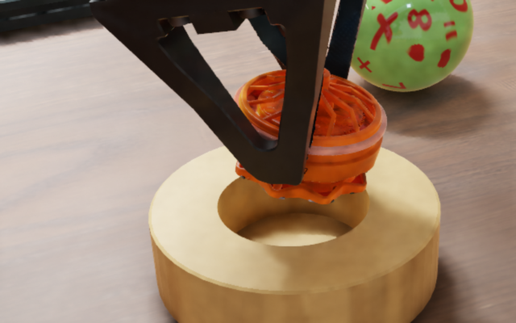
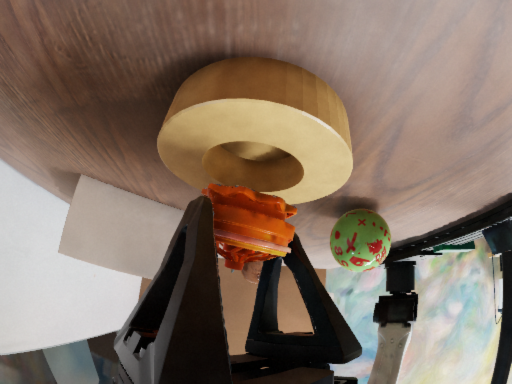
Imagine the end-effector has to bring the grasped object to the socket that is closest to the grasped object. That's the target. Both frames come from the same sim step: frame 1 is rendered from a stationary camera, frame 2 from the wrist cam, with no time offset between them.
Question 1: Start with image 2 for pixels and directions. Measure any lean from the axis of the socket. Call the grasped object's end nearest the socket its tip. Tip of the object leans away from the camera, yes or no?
No
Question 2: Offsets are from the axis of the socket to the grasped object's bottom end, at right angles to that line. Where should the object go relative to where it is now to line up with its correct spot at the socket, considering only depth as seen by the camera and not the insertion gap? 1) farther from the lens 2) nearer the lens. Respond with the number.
2
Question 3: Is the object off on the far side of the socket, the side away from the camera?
Yes
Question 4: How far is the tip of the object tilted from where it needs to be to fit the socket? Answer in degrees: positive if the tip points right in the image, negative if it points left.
+5.6°
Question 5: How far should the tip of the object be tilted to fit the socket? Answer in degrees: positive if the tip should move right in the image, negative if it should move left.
-5.6°
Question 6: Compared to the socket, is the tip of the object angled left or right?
Right.
